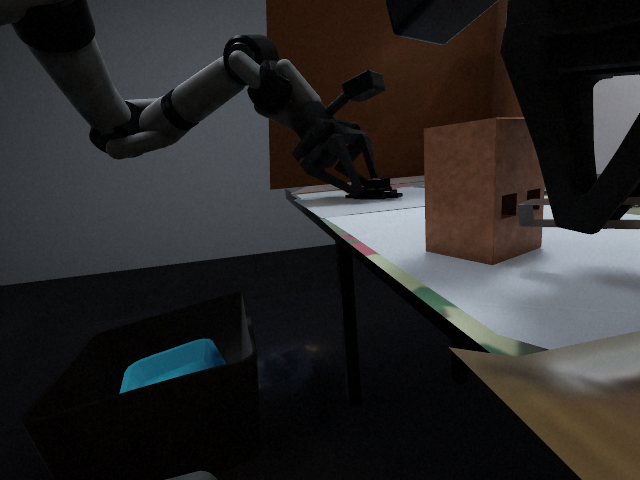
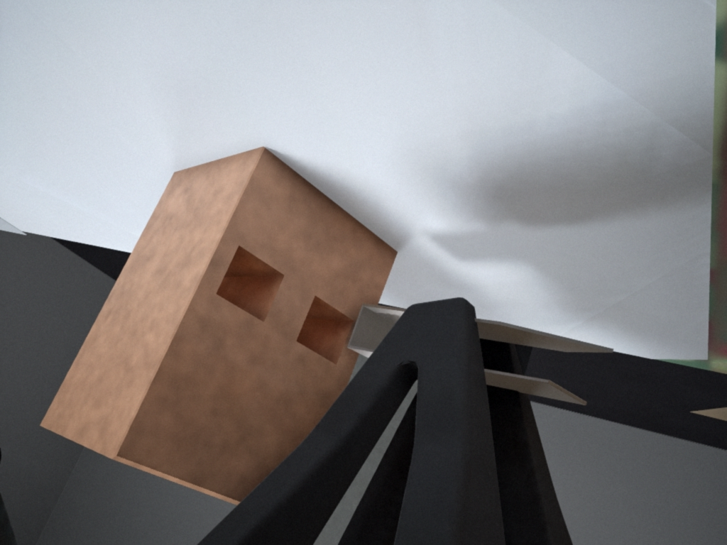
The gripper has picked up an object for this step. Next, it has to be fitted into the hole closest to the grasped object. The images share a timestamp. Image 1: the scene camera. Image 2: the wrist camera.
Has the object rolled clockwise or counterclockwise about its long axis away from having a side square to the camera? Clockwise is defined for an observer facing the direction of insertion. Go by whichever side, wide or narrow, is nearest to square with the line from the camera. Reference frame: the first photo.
Counterclockwise
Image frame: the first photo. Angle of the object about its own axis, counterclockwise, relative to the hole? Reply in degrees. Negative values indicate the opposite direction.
5
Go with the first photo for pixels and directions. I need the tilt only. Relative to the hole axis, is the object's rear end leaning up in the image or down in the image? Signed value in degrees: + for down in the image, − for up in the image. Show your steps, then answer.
Leading end at (525, 212)
30 mm back along its center line: (602, 212)
If it were straight, that would be at (602, 218)
The difference has a component of 5.8 px up in the image
At about 2.57 px/mm, that's 5.8 / 2.57 = 2.3 mm
Its rear end leans asin(2.3 / 30) = 4° that way, so its leading end points down in the image
Answer: -4
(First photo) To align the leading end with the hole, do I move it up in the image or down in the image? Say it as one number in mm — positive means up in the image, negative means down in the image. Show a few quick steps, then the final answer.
Leading end at (525, 212), hole at (509, 205)
Gap along the axis ≈ 10.4 mm
Pushed straight in, it lands at (503, 210)
Its miss has a component of 5.4 px down in the image
Scale that way ≈ 2.06 px/mm
Offset = 5.4 / 2.06 = 2.6 mm
Answer: 2.6
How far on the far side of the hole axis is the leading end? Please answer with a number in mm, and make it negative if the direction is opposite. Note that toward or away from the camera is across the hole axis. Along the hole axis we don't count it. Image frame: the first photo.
-4.6
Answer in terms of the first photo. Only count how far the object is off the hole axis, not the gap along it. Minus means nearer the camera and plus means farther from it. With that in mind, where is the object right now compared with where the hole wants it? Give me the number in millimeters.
-4.6 mm
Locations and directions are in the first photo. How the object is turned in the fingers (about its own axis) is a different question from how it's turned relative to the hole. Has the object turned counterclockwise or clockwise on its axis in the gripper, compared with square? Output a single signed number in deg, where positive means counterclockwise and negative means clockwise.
7
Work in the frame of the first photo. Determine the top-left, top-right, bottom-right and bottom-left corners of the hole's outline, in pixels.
(501, 195), (517, 192), (516, 215), (501, 219)
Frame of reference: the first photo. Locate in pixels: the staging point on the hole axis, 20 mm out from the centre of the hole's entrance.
(553, 208)
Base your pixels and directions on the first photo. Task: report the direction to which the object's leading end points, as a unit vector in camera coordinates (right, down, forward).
[-0.54, -0.06, 0.84]
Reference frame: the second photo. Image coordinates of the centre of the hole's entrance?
(325, 330)
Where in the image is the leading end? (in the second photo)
(373, 334)
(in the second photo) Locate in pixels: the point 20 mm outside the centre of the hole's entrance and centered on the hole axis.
(386, 334)
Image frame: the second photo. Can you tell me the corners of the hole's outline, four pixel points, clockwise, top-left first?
(315, 295), (353, 320), (336, 364), (296, 341)
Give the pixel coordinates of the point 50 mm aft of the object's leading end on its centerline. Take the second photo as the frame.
(566, 367)
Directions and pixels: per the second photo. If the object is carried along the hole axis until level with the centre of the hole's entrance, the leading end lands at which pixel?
(343, 332)
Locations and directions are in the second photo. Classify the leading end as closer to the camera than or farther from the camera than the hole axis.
Farther
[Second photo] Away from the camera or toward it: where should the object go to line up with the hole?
Toward it
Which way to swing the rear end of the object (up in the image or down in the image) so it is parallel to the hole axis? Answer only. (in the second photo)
Up
